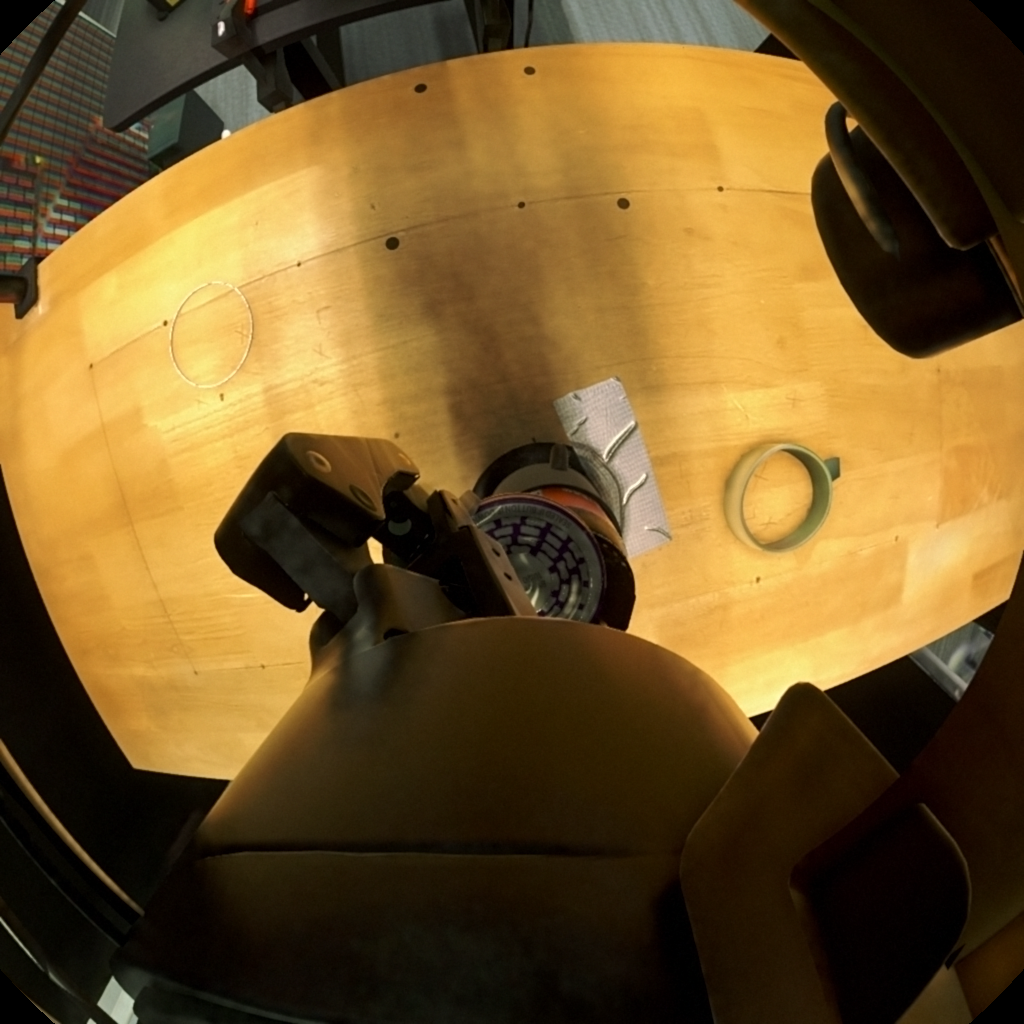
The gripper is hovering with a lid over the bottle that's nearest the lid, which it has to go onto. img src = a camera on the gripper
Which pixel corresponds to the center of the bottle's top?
x=567, y=607
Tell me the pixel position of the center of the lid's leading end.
x=517, y=579
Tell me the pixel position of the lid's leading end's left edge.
x=432, y=592
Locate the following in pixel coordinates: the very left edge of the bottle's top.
x=497, y=617
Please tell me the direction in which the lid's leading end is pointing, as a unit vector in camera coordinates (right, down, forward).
[-0.02, -0.15, 0.99]
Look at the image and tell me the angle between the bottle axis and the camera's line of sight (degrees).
27.9°
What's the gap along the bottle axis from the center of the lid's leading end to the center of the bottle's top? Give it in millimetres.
13.8 mm
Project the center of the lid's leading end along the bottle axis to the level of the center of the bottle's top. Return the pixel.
x=516, y=566
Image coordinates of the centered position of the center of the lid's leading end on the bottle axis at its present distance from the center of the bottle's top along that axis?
x=571, y=622
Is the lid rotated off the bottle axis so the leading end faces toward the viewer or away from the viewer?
away
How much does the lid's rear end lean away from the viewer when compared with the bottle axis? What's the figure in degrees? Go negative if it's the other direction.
-6.5
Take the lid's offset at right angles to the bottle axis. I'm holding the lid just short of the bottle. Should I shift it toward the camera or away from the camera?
I should shift it away from the camera.
